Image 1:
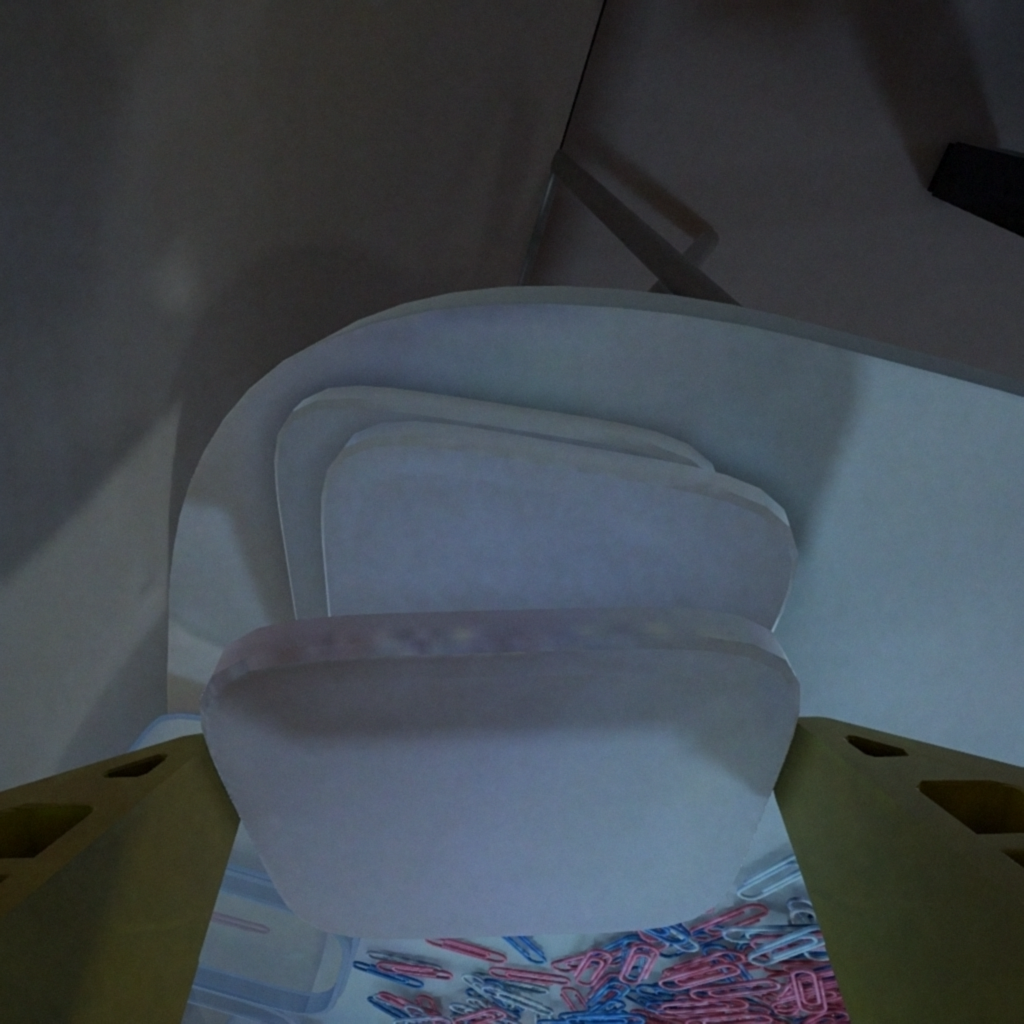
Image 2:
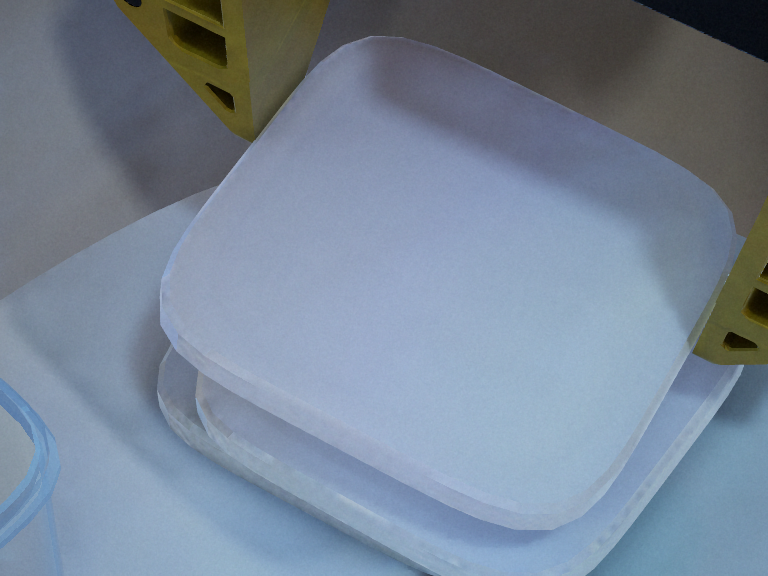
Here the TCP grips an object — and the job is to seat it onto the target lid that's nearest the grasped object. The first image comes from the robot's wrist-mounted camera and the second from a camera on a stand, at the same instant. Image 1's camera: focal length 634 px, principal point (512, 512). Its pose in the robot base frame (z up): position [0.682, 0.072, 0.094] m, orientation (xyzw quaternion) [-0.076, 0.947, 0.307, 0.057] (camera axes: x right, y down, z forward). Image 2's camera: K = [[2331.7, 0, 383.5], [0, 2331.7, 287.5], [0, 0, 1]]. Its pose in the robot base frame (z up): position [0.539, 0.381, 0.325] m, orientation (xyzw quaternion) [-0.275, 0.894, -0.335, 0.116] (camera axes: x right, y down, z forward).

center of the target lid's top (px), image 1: (532, 645)
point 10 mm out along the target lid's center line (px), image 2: (476, 310)
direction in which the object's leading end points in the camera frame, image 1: [-0.02, -0.58, 0.81]
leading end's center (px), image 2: (452, 275)

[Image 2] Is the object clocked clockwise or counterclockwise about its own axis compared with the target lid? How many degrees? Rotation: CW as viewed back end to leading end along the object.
counterclockwise, 7.0°

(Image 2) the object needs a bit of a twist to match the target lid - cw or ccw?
cw

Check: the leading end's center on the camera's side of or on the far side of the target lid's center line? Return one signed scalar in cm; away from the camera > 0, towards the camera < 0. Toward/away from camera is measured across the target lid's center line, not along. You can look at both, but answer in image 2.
-0.56

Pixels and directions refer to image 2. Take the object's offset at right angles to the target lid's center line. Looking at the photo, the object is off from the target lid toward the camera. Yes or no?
Yes
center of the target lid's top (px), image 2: (476, 347)
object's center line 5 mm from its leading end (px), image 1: (505, 821)

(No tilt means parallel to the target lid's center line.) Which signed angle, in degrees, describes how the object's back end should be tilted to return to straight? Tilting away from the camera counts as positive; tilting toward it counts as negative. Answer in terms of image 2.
+4.7°
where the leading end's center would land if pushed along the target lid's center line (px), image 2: (453, 372)
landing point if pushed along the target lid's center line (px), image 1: (526, 669)
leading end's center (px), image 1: (505, 790)
